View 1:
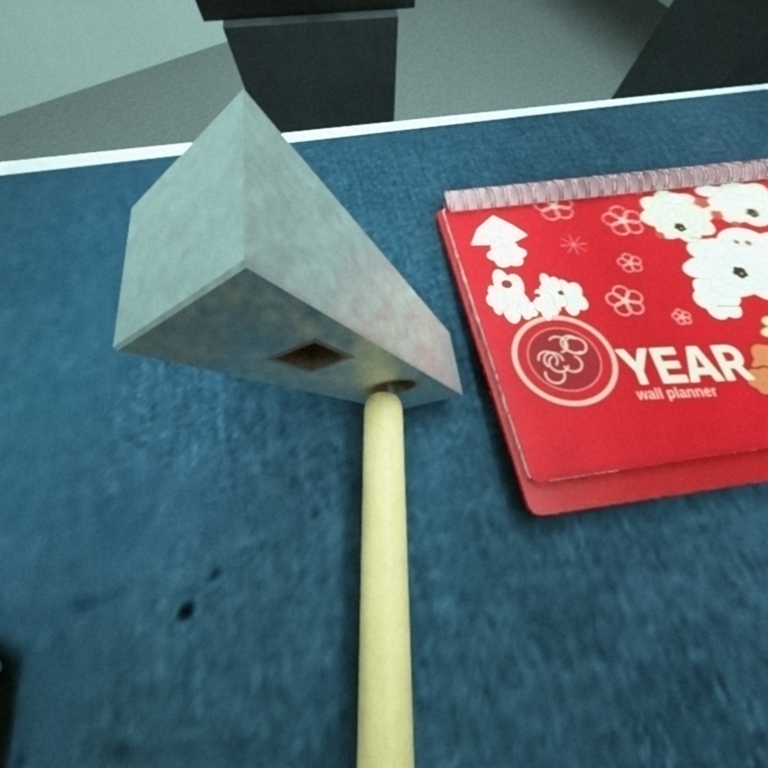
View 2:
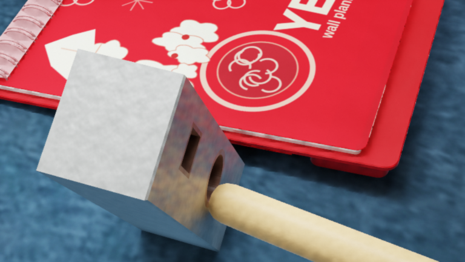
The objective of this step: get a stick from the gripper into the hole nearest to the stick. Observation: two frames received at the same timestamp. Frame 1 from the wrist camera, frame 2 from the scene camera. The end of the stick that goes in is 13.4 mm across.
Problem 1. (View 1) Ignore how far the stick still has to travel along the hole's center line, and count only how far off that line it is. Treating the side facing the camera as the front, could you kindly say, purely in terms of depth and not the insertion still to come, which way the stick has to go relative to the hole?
Toward the front
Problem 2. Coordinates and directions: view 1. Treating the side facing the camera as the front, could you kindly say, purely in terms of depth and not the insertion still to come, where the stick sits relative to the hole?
Behind it
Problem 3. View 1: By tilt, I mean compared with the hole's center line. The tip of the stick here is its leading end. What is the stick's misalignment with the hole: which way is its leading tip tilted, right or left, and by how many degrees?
Right, 7 degrees
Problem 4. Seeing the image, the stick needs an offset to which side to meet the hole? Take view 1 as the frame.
The right
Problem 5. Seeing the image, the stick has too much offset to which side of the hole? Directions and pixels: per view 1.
The left
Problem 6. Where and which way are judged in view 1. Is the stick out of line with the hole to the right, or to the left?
left
